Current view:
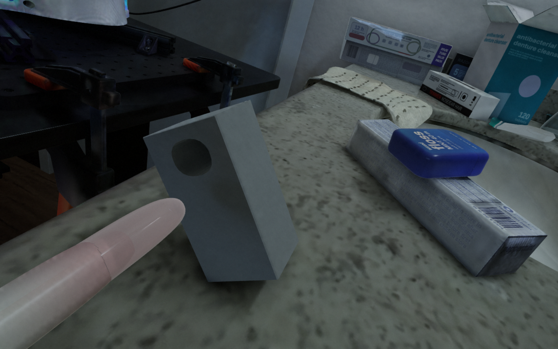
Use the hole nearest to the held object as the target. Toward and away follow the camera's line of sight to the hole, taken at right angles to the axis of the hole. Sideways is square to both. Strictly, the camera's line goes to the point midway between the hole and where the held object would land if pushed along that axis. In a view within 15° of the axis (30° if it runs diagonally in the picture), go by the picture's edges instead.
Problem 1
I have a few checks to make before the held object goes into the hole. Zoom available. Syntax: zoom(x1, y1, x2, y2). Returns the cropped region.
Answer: zoom(30, 89, 290, 349)
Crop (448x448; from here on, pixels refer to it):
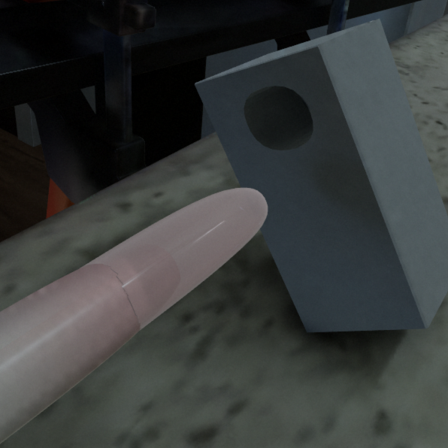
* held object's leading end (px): (252, 201)
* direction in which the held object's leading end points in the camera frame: [0.35, -0.34, 0.87]
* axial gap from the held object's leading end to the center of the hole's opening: 18.2 mm
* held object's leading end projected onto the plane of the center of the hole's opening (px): (312, 156)
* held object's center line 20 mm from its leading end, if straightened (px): (156, 273)
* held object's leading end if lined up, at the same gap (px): (211, 157)
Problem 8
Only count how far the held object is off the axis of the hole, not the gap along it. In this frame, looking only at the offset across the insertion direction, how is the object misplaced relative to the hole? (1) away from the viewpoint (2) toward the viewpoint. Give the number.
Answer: 2
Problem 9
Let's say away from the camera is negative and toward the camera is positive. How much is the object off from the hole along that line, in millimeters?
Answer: +1.5 mm
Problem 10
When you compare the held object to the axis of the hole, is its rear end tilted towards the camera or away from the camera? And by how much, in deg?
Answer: 1° towards
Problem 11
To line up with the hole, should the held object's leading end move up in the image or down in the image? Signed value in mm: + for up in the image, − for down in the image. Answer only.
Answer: 9.3
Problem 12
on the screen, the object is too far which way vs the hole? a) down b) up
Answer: a
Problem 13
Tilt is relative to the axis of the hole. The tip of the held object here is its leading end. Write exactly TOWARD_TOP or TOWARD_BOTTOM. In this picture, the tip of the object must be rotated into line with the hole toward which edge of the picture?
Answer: TOWARD_TOP
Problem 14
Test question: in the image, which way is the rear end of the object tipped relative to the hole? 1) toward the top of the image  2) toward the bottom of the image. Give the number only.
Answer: 1
